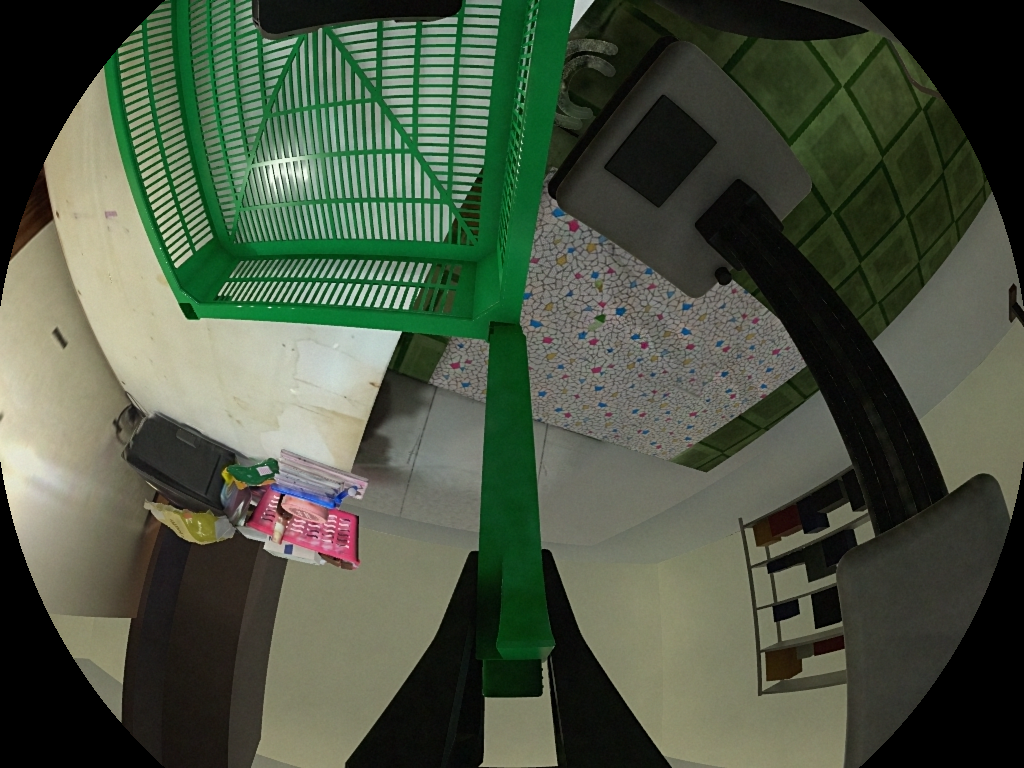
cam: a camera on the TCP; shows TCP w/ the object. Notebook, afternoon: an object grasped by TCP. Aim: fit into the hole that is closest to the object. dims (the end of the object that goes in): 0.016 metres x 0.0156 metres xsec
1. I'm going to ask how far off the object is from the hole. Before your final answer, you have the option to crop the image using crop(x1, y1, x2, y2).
crop(440, 290, 570, 420)
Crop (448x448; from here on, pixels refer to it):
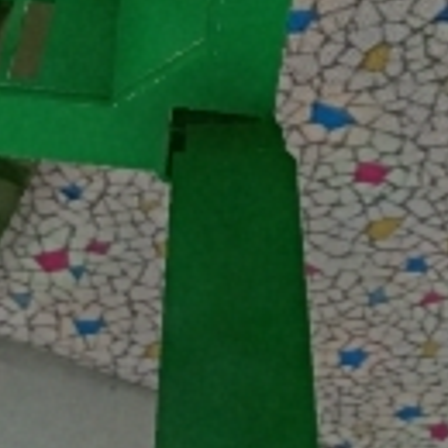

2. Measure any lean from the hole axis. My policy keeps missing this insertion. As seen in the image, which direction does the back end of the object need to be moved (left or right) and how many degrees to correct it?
Left, 3 degrees

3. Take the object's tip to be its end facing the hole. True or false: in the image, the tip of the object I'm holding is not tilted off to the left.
False
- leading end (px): x=236, y=162

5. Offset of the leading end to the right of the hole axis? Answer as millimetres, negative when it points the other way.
4
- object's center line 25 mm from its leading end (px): x=237, y=254
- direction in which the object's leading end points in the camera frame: [-0.01, -0.65, 0.76]
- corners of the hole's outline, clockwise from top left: x=169, y=106, x=268, y=117, x=256, y=188, x=162, y=177
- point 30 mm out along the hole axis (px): x=200, y=282
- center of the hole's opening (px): x=214, y=148

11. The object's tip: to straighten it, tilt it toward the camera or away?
Toward, by 10°.

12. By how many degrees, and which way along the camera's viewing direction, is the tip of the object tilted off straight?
10° away from the camera
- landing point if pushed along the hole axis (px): x=237, y=149
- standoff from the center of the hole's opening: 3 mm
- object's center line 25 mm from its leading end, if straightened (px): x=227, y=274
